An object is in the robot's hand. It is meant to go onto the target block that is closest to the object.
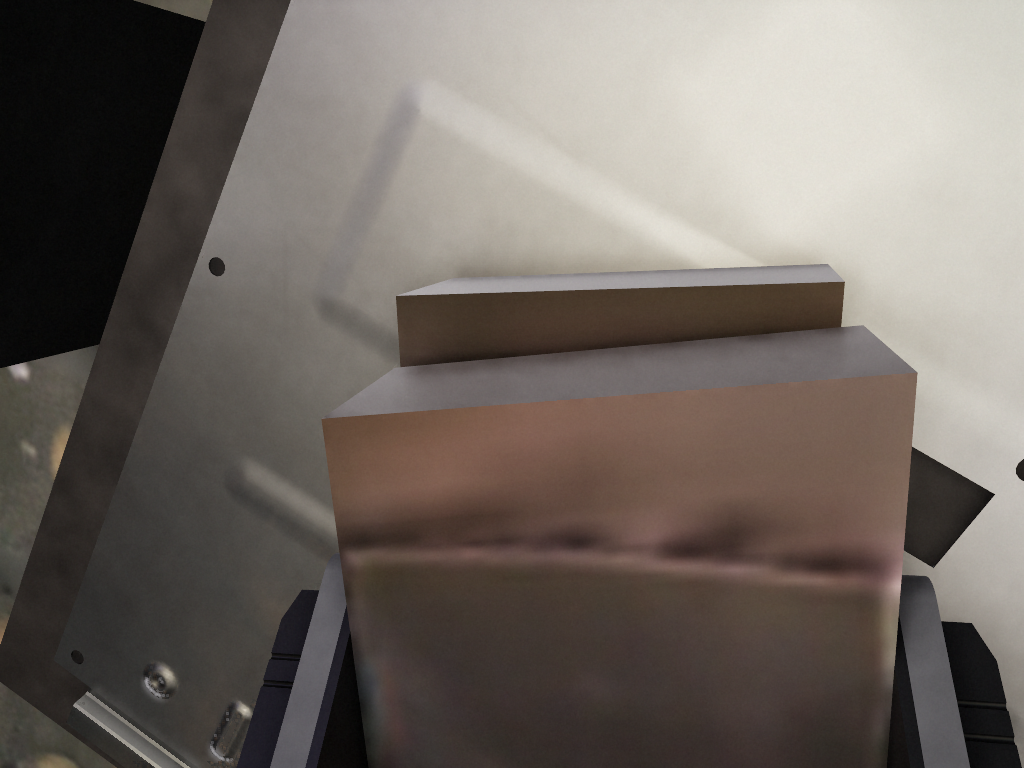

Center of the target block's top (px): (603, 596)
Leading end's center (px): (619, 585)
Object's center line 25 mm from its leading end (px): (606, 669)
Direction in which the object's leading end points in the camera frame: [0.20, -0.25, 0.95]
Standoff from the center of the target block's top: 6 mm
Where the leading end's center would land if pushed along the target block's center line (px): (624, 568)
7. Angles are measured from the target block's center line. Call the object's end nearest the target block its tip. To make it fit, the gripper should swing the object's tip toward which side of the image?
Right
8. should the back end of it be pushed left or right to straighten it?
left
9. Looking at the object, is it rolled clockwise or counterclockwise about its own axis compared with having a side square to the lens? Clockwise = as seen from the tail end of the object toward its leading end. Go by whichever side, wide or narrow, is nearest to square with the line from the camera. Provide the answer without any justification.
Counterclockwise
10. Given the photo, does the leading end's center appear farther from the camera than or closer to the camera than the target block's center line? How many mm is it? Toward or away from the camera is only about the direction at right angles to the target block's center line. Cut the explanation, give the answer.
Closer, 7 mm
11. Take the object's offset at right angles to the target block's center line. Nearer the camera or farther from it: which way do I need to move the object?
Farther from it.
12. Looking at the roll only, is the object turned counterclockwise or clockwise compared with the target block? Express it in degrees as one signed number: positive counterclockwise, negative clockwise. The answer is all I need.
1.2
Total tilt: 4.8 degrees
